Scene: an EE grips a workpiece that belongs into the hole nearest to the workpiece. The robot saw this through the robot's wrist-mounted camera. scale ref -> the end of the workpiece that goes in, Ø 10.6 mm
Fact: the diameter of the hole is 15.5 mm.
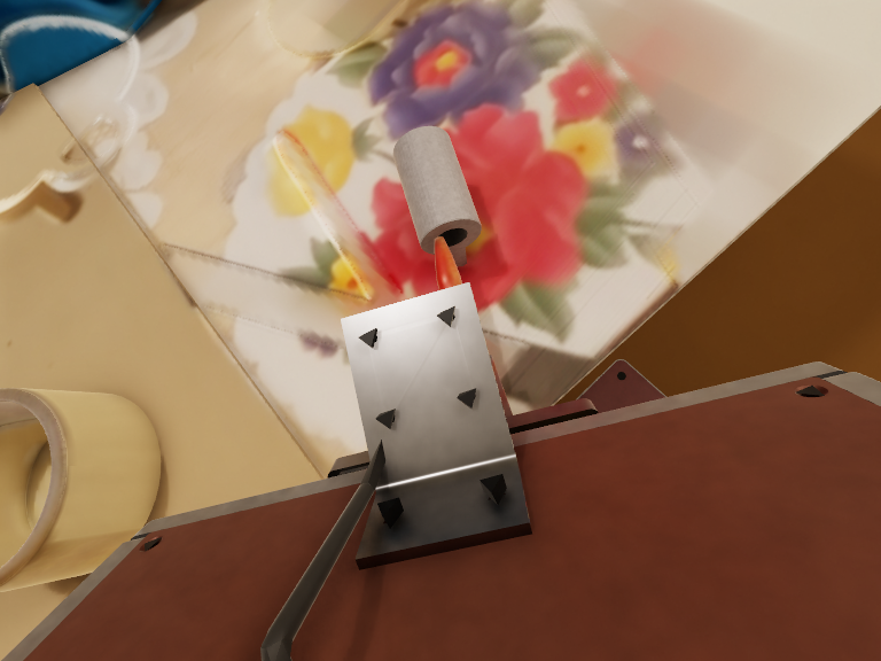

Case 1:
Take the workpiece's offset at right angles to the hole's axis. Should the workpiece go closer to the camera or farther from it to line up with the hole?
Farther

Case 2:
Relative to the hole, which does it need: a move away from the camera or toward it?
away

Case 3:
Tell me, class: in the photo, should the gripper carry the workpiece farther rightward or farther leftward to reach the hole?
It should carry it farther rightward.

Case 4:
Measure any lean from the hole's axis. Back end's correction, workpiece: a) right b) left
a

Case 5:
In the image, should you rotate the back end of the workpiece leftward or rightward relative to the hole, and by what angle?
Rightward, 4°

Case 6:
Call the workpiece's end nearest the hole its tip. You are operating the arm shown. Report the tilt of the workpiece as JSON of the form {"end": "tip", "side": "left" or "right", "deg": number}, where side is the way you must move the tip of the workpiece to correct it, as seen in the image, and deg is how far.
{"end": "tip", "side": "left", "deg": 4}
